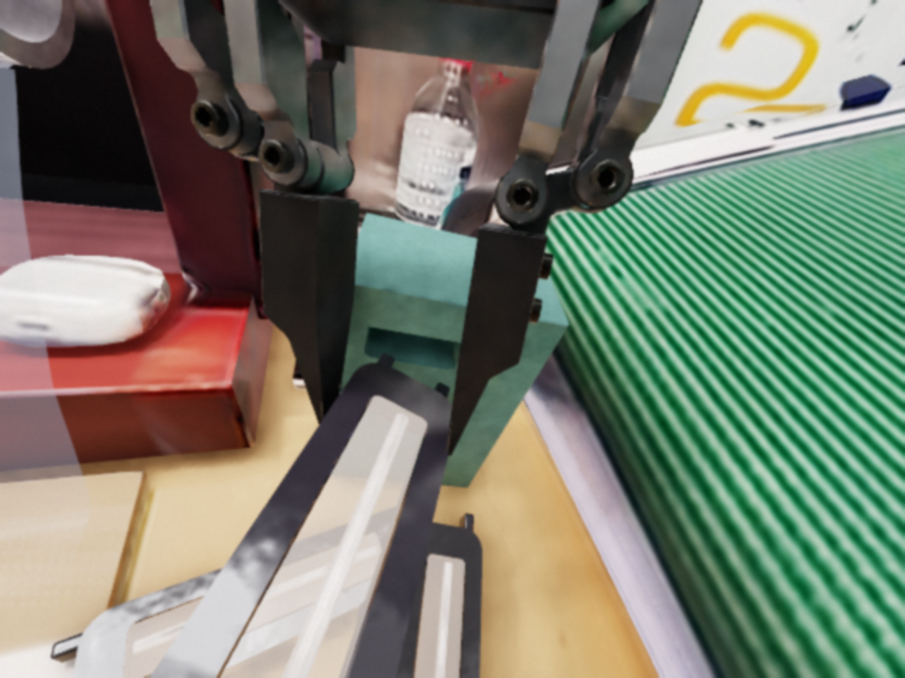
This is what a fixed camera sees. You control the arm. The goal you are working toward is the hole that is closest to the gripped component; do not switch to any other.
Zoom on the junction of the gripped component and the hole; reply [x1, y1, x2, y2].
[110, 128, 660, 678]
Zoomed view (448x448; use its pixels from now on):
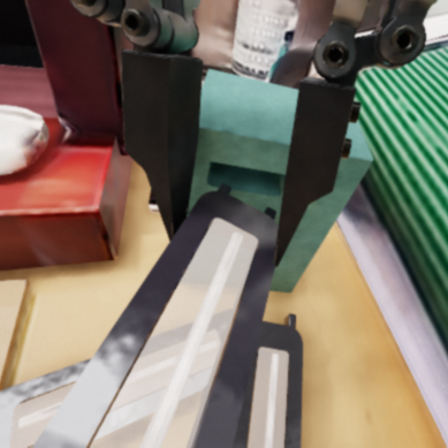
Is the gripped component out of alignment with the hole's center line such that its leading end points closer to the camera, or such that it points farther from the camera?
farther
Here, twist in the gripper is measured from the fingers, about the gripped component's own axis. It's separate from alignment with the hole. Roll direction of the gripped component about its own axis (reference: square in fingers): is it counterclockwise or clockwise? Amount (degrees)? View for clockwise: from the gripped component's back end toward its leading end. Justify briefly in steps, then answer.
Across its leading end, its midline runs from (218, 188) to (273, 217)
Square in the fingers, that would run from (216, 197) to (276, 209)
So it's rolled about 21° clockwise
Final answer: 21 degrees clockwise
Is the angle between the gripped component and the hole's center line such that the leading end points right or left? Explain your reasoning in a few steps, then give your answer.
Leading end at (246, 203)
50 mm back along its center line: (193, 324)
If it were straight, that would be at (235, 342)
The difference has a component of 42.7 px left
At about 3.86 px/mm, that's 42.7 / 3.86 = 11.1 mm
Its back end leans asin(11.1 / 50) = 13° that way, so its leading end points right
Final answer: right
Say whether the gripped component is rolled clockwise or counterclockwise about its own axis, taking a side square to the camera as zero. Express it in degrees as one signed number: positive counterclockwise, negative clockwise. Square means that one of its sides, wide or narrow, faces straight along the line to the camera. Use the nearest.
-6
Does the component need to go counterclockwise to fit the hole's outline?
Yes
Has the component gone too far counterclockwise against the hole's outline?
No
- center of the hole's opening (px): (246, 180)
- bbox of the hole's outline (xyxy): [206, 161, 288, 197]
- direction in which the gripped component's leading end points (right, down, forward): [0.18, -0.53, 0.83]
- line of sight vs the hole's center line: 44 degrees
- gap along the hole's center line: 13.4 mm
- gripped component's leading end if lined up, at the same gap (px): (244, 203)
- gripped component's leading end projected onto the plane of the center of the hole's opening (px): (247, 179)
